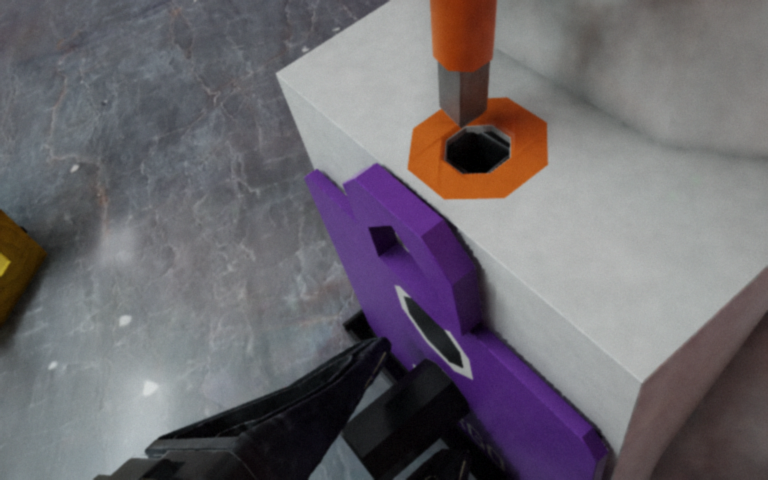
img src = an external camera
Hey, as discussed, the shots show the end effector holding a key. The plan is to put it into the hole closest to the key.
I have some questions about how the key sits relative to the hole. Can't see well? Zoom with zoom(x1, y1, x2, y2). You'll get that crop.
zoom(360, 0, 600, 240)
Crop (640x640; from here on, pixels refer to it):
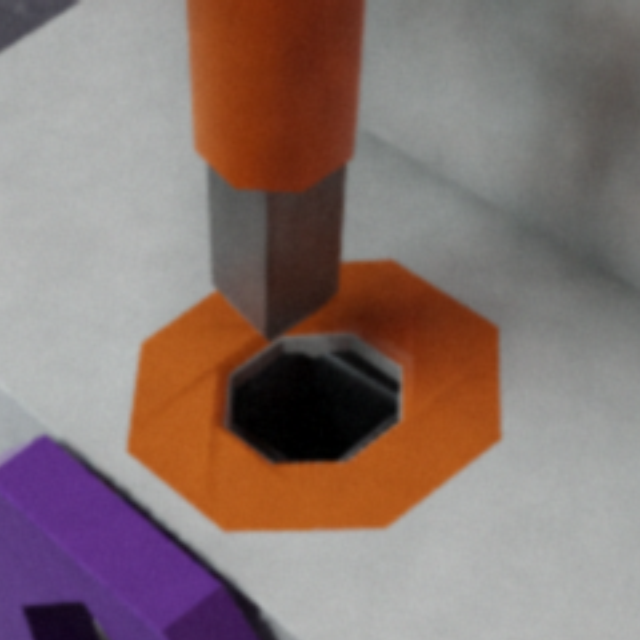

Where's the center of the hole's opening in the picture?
(312, 389)

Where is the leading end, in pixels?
(274, 307)

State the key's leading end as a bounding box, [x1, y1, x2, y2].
[220, 263, 330, 352]

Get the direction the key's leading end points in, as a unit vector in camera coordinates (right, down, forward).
[0.10, 0.44, 0.89]

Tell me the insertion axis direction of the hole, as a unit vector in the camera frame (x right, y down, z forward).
[0.19, 0.58, 0.79]

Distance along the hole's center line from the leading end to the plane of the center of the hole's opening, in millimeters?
5 mm

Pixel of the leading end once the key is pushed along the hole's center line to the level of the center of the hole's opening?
(280, 349)

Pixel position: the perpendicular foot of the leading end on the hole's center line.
(308, 346)

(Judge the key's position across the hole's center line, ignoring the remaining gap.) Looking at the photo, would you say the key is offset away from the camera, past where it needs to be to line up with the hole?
Yes

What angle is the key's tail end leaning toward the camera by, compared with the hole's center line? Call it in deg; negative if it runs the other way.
10

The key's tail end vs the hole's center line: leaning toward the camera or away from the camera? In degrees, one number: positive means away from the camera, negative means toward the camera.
-10

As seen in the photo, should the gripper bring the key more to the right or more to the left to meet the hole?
It should bring it more to the right.

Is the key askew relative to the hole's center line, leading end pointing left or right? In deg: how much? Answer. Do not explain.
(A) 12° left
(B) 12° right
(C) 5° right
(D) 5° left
D

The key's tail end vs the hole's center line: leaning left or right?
Right

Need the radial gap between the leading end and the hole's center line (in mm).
6
